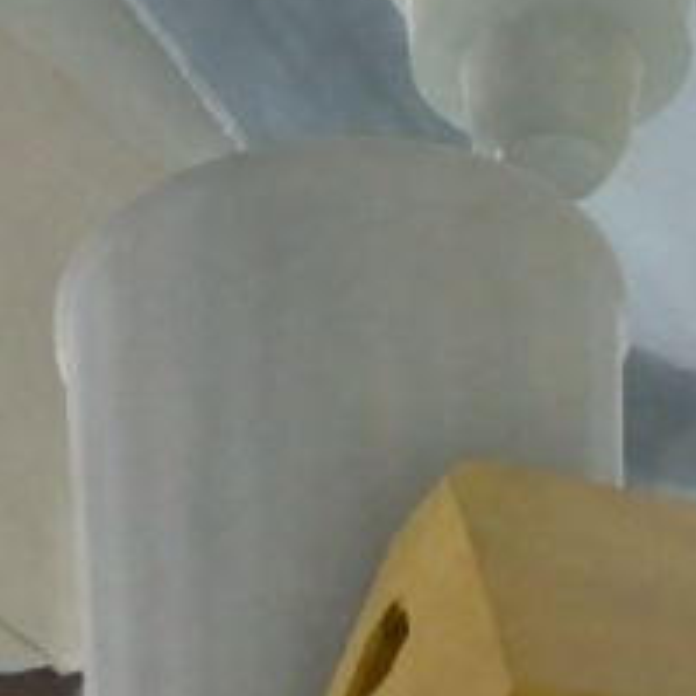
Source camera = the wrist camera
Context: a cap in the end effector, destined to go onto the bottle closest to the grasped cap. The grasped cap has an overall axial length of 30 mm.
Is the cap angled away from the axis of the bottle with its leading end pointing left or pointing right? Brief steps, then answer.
Leading end at (340, 310)
10 mm back along its center line: (347, 506)
If it were straight, that would be at (330, 505)
The difference has a component of 16.6 px right
At about 24.07 px/mm, that's 16.6 / 24.07 = 0.7 mm
Its tail end leans asin(0.7 / 10) = 4° that way, so its leading end points left
Answer: left
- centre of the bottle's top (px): (551, 171)
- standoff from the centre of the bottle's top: 8.1 mm
